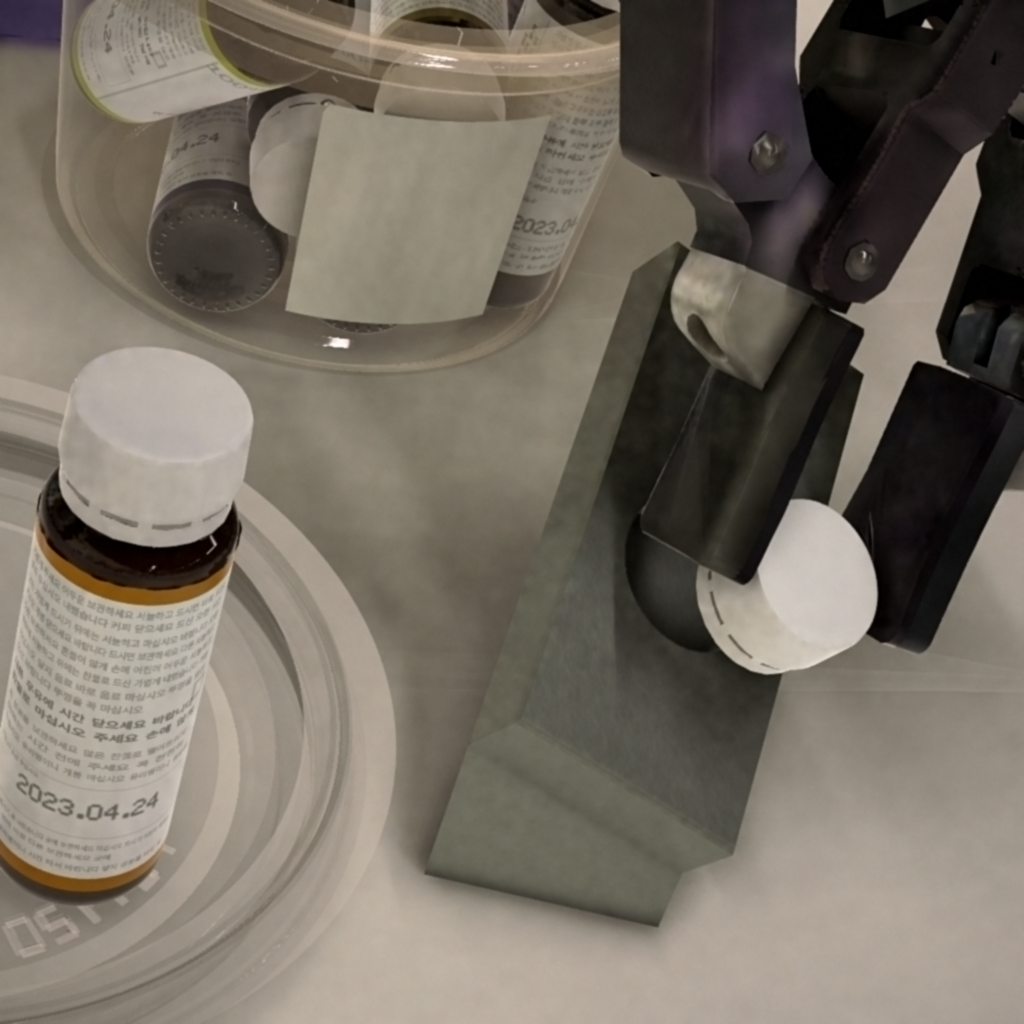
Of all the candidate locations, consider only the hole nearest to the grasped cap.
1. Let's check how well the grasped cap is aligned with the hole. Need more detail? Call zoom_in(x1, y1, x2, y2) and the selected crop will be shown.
zoom_in(460, 420, 880, 840)
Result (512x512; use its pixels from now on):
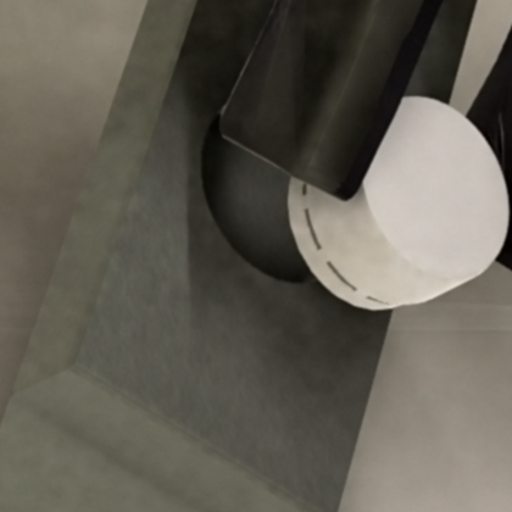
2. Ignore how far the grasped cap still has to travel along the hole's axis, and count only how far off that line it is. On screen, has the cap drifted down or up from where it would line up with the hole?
Down
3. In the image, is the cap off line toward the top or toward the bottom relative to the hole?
Toward the bottom
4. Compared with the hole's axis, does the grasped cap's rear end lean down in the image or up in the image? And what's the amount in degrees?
0 degrees
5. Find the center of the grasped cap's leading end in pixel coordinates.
(359, 222)
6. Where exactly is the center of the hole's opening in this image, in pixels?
(282, 186)
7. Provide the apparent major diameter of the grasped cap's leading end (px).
184
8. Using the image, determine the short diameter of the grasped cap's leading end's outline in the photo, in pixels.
133
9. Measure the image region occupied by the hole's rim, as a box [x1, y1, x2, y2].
[200, 91, 361, 283]
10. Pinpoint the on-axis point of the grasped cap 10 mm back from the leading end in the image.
(416, 195)
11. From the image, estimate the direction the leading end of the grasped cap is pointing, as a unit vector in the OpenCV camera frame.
[-0.55, 0.31, 0.77]
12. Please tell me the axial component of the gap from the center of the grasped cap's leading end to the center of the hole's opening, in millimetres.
10.6
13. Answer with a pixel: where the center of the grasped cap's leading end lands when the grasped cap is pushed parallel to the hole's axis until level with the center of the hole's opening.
(303, 248)
